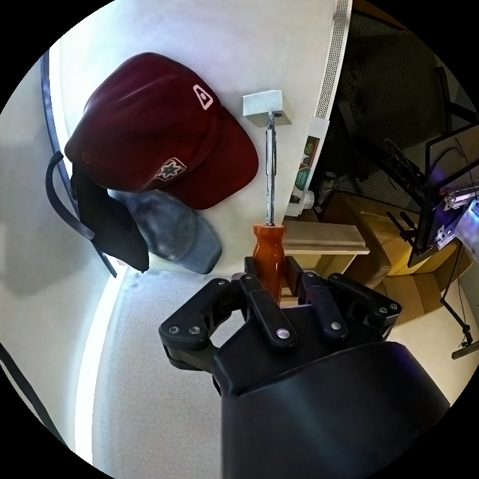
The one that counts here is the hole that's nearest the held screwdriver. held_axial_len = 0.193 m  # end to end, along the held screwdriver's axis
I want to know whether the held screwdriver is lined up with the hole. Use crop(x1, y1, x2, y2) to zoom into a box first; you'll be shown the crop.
crop(210, 50, 310, 150)
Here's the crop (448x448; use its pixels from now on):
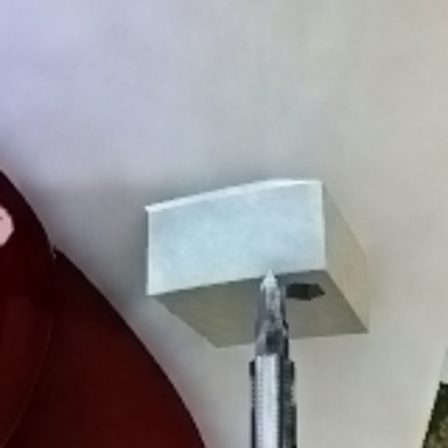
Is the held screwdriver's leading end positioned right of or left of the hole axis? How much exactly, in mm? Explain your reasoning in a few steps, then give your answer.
Leading end at [270, 272], hole at [302, 291]
Gap along the axis ≈ 3.5 mm
Pushed straight in, it lands at [269, 258]
Its miss has a component of 31.4 px left
Scale that way ≈ 4.67 px/mm
Offset = 31.4 / 4.67 = 6.7 mm
Final answer: Left, 6.7 mm
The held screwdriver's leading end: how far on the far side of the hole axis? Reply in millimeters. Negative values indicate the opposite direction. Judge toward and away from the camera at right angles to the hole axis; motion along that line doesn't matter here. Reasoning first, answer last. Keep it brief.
Leading end at [270, 272], hole at [302, 291]
Gap along the axis ≈ 3.5 mm
Pushed straight in, it lands at [269, 258]
Its miss has a component of 32.6 px closer to the camera
Scale that way ≈ 1.97 px/mm
Offset = 32.6 / 1.97 = 16.5 mm
Final answer: -16.5
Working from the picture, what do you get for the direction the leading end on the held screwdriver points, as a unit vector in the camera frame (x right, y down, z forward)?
[0.01, -0.98, -0.21]
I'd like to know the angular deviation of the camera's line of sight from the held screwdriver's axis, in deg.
62°
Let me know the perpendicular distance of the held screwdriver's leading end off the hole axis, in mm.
17.9 mm
